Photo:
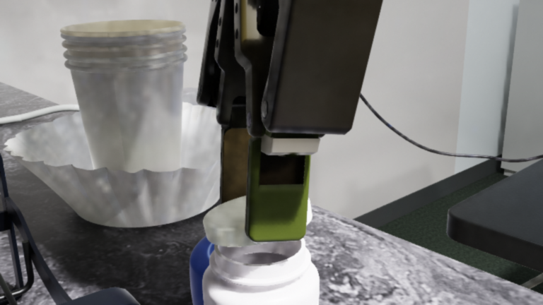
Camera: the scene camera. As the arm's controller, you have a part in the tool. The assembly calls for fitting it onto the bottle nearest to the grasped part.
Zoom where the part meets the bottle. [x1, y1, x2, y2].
[180, 135, 350, 305]
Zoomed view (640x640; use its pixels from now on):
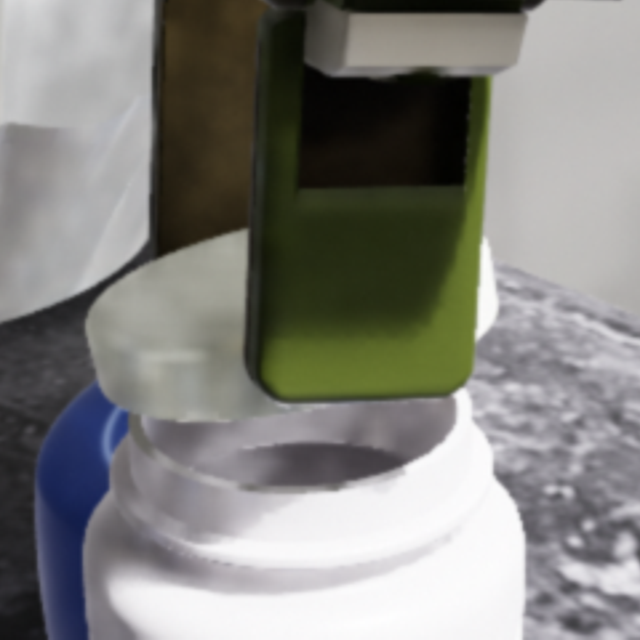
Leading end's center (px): [298, 340]
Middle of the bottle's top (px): [300, 409]
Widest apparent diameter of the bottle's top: 346 px
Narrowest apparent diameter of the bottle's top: 157 px
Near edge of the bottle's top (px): [302, 494]
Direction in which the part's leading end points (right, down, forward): [0.19, 0.96, 0.20]
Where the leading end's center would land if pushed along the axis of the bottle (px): [300, 406]
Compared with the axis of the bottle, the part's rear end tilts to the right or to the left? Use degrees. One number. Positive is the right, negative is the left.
-10
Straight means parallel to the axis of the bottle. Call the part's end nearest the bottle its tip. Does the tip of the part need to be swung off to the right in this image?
No.
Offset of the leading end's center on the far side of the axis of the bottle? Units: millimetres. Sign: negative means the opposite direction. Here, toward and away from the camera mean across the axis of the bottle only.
0.6
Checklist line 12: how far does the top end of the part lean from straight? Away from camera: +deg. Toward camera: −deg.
6°
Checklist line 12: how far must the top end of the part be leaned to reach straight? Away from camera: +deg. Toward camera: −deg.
-6°
